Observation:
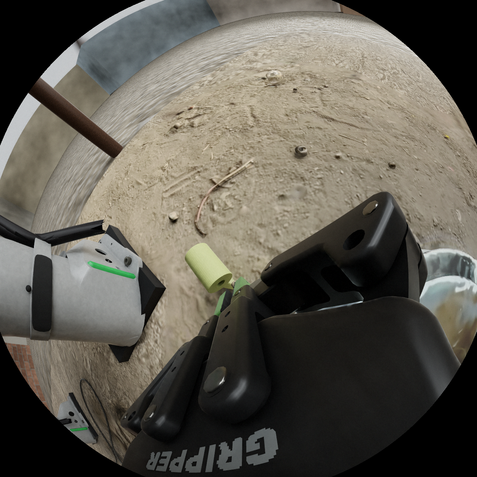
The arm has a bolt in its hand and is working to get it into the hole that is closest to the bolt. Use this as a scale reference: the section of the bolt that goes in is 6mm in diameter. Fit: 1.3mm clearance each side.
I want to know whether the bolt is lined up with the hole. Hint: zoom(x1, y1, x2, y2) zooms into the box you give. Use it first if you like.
zoom(180, 230, 280, 330)
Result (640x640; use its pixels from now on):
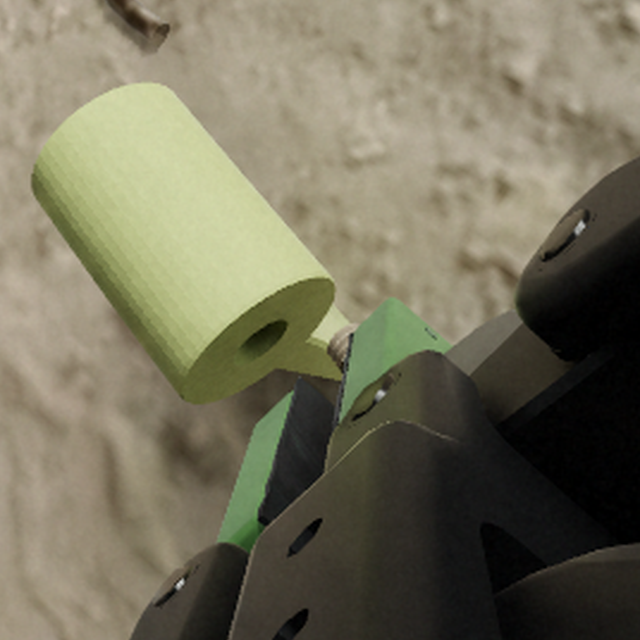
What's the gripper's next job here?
Swing the bolt's rear end 4° right and 11° to the far side, pivoting on its leading end. Shift the bolt 8.5 mm left and 3.1 mm to the far side. Then push it straight in.
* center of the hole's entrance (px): [260, 342]
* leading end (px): [345, 336]
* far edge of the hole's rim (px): [268, 350]
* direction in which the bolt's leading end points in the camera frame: [-0.54, -0.58, 0.61]
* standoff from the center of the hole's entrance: 7.4 mm
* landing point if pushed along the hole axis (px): [308, 293]
